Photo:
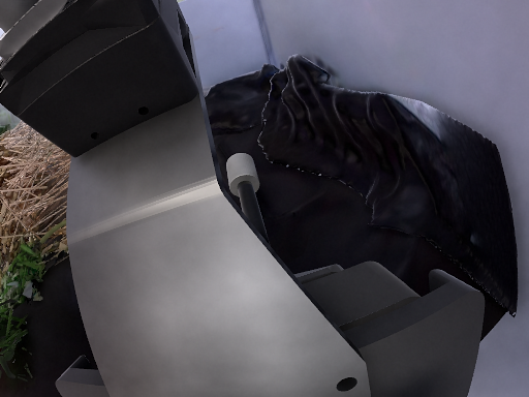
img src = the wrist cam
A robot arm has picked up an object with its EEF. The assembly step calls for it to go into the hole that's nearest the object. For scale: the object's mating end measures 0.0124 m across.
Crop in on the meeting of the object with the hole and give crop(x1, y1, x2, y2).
crop(170, 120, 280, 230)
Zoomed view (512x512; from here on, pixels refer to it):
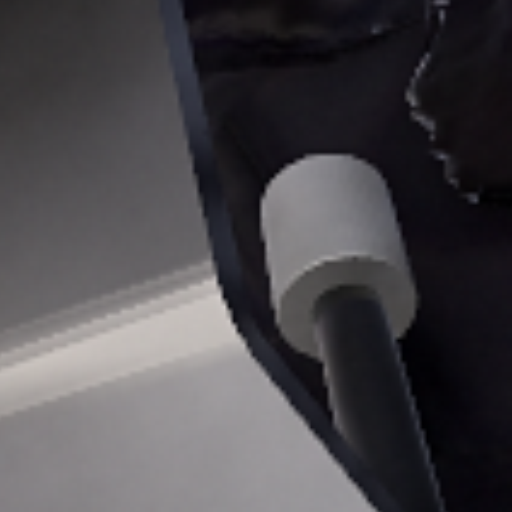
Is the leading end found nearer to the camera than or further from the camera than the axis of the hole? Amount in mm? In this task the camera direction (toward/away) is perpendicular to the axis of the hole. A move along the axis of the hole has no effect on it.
9 mm nearer
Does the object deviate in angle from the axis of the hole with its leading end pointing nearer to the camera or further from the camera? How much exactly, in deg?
1° further
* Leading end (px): (352, 324)
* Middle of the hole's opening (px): (347, 310)
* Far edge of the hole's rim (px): (352, 336)
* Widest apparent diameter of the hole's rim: 73 px
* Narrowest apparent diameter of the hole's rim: 52 px
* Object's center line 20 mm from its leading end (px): (373, 412)
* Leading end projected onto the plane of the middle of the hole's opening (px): (340, 272)
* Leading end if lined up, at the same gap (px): (358, 363)
